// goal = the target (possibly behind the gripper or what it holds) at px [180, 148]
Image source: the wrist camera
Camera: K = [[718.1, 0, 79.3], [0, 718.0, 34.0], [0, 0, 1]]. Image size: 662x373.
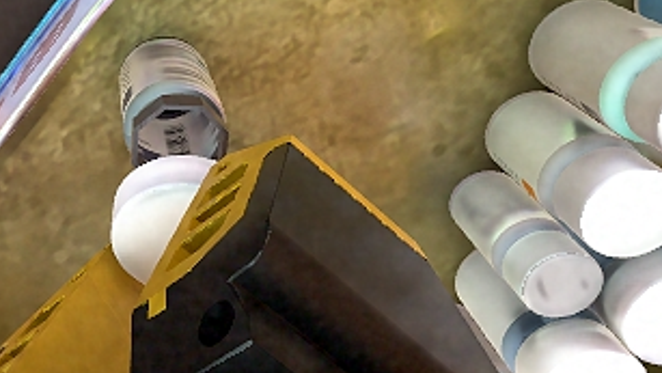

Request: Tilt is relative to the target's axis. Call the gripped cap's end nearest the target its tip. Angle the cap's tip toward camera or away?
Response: away
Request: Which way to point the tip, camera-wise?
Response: Away from the camera.
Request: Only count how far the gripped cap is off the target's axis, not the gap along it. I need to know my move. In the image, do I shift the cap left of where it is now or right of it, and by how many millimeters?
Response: Right of it, 2.2 mm
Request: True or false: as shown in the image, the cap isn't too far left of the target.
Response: False
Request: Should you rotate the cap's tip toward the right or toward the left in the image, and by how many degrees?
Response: Toward the left, 7°
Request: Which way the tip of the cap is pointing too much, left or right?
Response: It points too much to the right.
